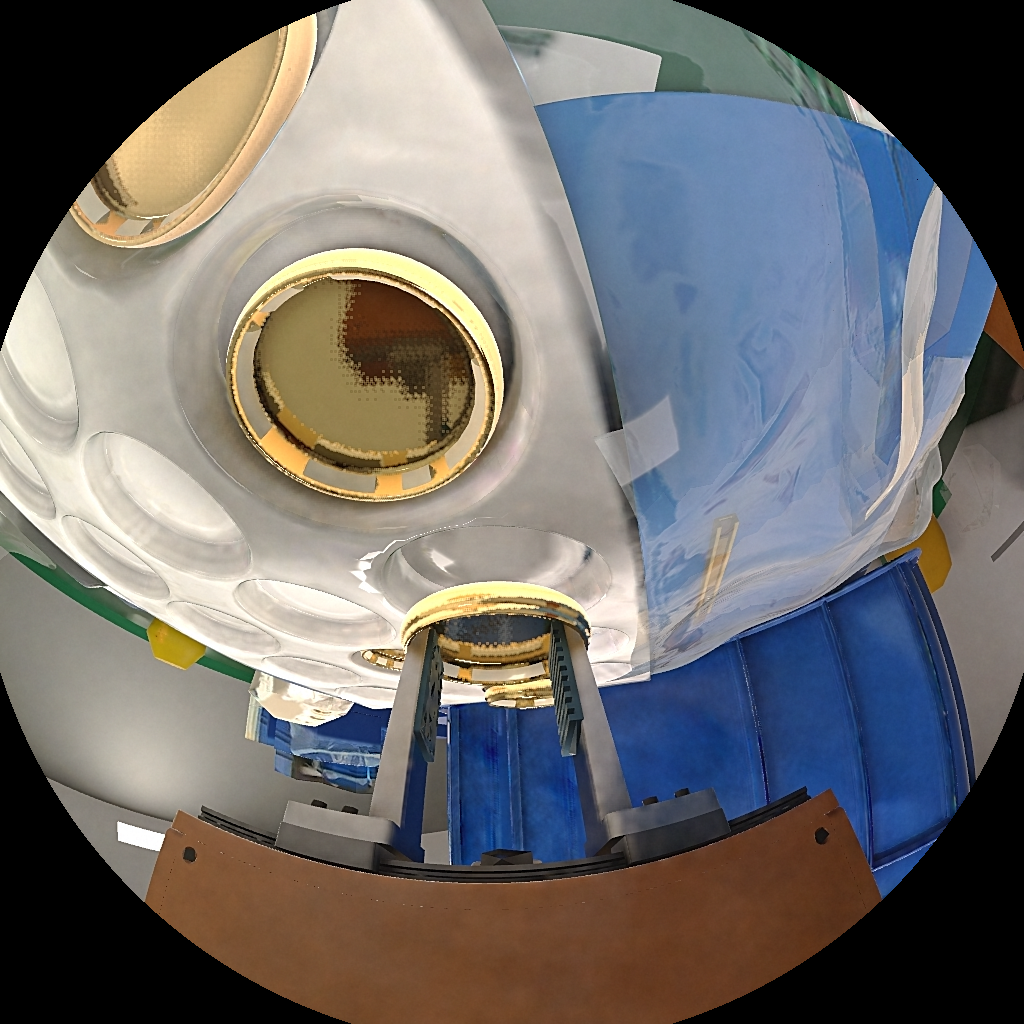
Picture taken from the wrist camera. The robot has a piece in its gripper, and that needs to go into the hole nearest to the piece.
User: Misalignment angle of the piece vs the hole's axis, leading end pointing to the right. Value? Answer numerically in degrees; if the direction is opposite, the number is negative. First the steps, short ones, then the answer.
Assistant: Leading end at [495, 630]
10 mm back along its center line: [496, 655]
If it were straight, that would be at [496, 656]
The difference has a component of 0.1 px to the right
At about 2.88 px/mm, that's 0.1 / 2.88 = 0.0 mm
Its tail end leans asin(0.0 / 10) = 0° that way
So: 0

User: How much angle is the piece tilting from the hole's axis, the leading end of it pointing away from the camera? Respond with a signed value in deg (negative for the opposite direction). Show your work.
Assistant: Leading end at [495, 630]
10 mm back along its center line: [496, 655]
If it were straight, that would be at [496, 656]
The difference has a component of 1.0 px nearer to the camera
At about 0.76 px/mm, that's 1.0 / 0.76 = 1.3 mm
Its tail end leans asin(1.3 / 10) = 7° that way, so its leading end points further from the camera
So: 7

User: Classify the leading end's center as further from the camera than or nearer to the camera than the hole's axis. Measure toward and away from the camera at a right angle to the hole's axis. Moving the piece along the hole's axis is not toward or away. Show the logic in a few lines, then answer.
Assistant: Leading end at [495, 630], hole at [496, 594]
Gap along the axis ≈ 12.5 mm
Pushed straight in, it lands at [494, 599]
Its miss has a component of 4.5 px further from the camera
Scale that way ≈ 1.12 px/mm
Offset = 4.5 / 1.12 = 4.0 mm
So: further
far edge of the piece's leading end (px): [497, 663]
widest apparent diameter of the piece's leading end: 181 px
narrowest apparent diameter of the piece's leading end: 85 px
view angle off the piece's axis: 63 deg
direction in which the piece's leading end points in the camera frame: [-0.05, -0.70, 0.71]
